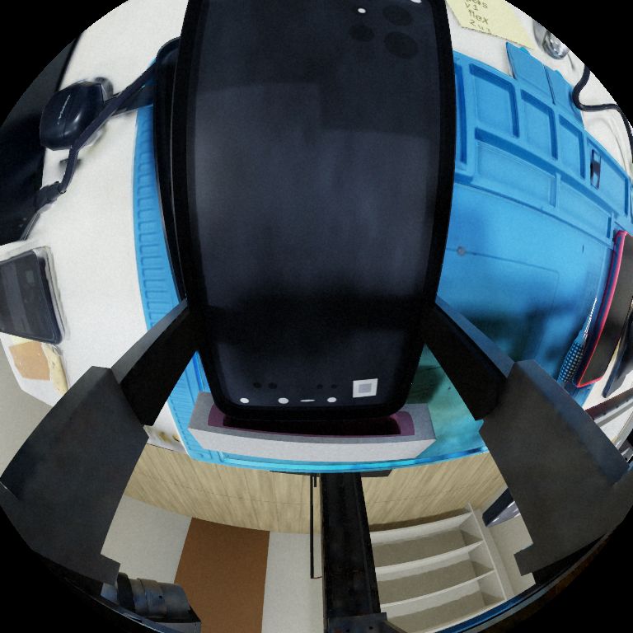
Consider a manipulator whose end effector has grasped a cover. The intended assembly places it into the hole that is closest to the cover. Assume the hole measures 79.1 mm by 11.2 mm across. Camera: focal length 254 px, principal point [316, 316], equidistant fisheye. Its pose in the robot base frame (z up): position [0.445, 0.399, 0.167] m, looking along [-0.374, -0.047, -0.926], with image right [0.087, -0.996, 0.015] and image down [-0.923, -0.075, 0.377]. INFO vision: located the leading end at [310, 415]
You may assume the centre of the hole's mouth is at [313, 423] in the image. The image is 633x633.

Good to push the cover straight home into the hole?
No. Swing the cover's back end 5° to the right and 12° nearer to the camera, pivoting on its leading end. Twist it 2° clockwise, as seen from its back end. Move the cover 1.9 mm to the right. Then slide it straight in.
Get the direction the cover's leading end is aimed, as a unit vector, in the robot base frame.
[-0.99, -0.07, -0.11]
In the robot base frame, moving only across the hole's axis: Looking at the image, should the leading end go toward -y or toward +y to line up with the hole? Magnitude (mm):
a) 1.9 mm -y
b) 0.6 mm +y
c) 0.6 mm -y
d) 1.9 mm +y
a
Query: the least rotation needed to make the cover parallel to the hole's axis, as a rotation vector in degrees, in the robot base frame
[1, -12, -4]
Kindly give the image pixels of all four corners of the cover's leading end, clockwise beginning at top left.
[233, 406], [386, 405], [390, 418], [229, 419]
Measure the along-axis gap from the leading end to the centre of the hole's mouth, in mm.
7.3 mm
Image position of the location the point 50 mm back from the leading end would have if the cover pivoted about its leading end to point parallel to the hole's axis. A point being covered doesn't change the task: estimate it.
[323, 326]
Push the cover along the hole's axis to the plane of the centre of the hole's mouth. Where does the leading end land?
[309, 422]
